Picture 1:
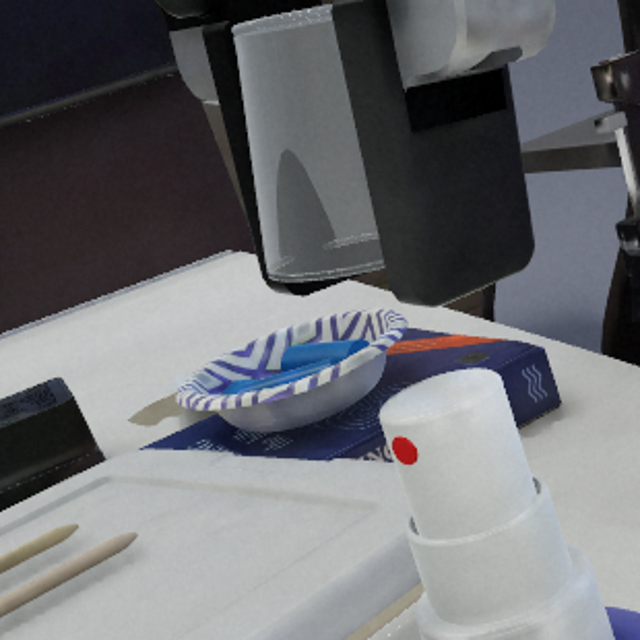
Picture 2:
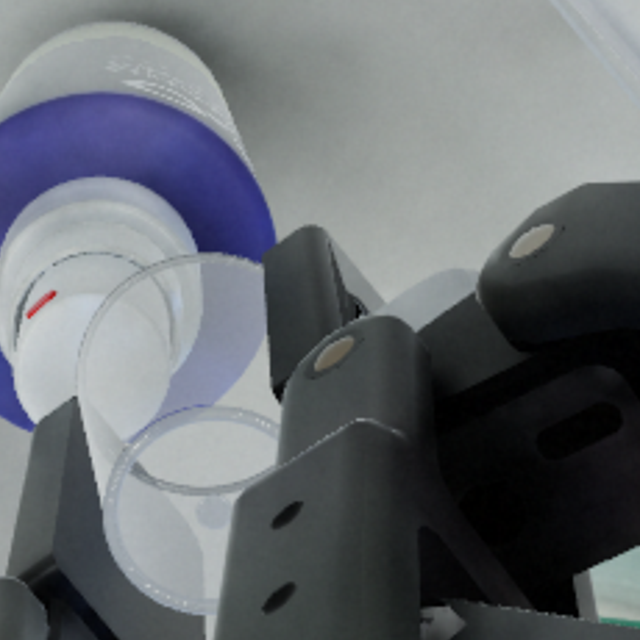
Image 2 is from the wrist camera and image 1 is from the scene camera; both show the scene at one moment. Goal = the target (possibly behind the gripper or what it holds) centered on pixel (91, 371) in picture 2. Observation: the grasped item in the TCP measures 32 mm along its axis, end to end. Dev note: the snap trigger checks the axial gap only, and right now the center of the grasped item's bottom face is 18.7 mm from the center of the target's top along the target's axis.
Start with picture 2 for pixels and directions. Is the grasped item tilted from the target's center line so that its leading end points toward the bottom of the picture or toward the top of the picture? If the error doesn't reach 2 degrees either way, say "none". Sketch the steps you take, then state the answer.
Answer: Leading end at (204, 374)
30 mm back along its center line: (214, 506)
If it were straight, that would be at (216, 468)
The difference has a component of 38.6 px toward the bottom of the picture
At about 11.54 px/mm, that's 38.6 / 11.54 = 3.3 mm
Its back end leans asin(3.3 / 30) = 6° that way, so its leading end points toward the top of the picture
Answer: Up

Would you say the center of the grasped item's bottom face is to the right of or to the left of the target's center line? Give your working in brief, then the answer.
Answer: Leading end at (204, 374), target at (91, 371)
Gap along the axis ≈ 18.7 mm
Pushed straight on, it lands at (198, 329)
Its miss has a component of 106.8 px to the right
Scale that way ≈ 8.99 px/mm
Offset = 106.8 / 8.99 = 11.9 mm
Answer: Right

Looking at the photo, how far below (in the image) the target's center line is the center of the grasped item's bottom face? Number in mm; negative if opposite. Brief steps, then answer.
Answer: Leading end at (204, 374), target at (91, 371)
Gap along the axis ≈ 18.7 mm
Pushed straight on, it lands at (198, 329)
Its miss has a component of 40.8 px toward the top of the picture
Scale that way ≈ 8.83 px/mm
Offset = 40.8 / 8.83 = 4.6 mm
Answer: -4.6

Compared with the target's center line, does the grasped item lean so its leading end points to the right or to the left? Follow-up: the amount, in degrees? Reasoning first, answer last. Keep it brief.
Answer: Leading end at (204, 374)
30 mm back along its center line: (214, 506)
If it were straight, that would be at (216, 468)
The difference has a component of 2.1 px to the left
At about 11.77 px/mm, that's 2.1 / 11.77 = 0.2 mm
Its back end leans asin(0.2 / 30) = 0° that way
Answer: 0 degrees
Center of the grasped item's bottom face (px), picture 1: (359, 256)
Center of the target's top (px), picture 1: (438, 392)
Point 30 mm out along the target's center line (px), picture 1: (365, 174)
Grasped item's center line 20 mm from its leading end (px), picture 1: (325, 107)
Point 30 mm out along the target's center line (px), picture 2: (83, 455)
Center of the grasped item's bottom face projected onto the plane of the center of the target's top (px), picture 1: (401, 379)

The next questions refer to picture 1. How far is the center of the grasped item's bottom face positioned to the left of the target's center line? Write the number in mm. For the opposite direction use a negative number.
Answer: 4.3

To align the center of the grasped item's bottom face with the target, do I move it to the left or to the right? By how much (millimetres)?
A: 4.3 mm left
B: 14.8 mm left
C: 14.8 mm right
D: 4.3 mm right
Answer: D
